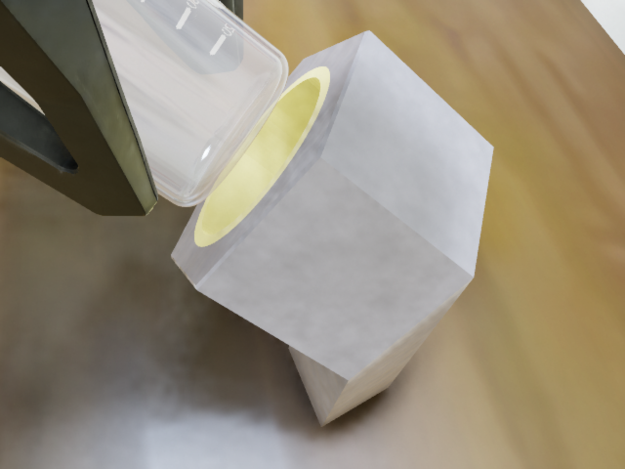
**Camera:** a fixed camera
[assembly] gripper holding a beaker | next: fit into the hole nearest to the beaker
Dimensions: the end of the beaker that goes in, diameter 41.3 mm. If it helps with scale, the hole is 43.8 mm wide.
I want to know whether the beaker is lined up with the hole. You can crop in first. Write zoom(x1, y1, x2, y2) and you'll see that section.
zoom(40, 30, 410, 400)
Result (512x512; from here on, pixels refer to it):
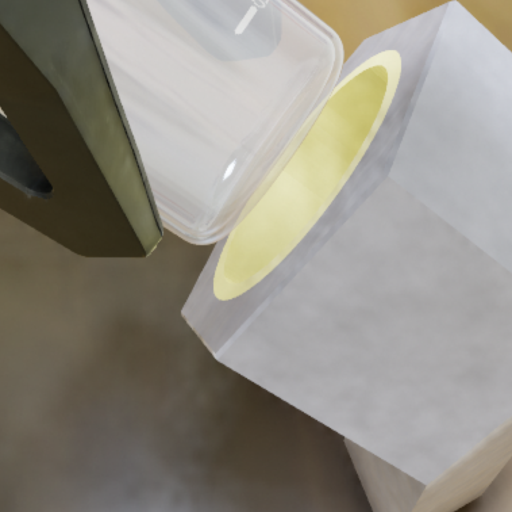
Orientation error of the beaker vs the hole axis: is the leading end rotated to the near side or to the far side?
near side
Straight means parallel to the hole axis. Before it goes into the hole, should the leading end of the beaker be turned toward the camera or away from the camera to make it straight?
away
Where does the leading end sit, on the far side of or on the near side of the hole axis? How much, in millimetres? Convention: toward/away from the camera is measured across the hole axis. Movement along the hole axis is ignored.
0 mm
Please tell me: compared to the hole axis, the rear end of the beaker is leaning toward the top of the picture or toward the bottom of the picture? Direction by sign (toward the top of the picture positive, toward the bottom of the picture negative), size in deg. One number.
-0.9
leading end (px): [279, 151]
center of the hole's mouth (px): [301, 172]
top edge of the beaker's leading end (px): [348, 53]
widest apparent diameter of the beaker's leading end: 238 px
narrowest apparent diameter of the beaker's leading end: 29 px
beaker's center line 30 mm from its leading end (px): [117, 34]
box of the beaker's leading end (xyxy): [212, 53, 351, 249]
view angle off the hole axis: 76.9°
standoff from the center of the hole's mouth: 5 mm
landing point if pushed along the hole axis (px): [304, 169]
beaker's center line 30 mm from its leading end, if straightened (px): [118, 30]
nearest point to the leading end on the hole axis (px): [277, 154]
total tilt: 4.2°
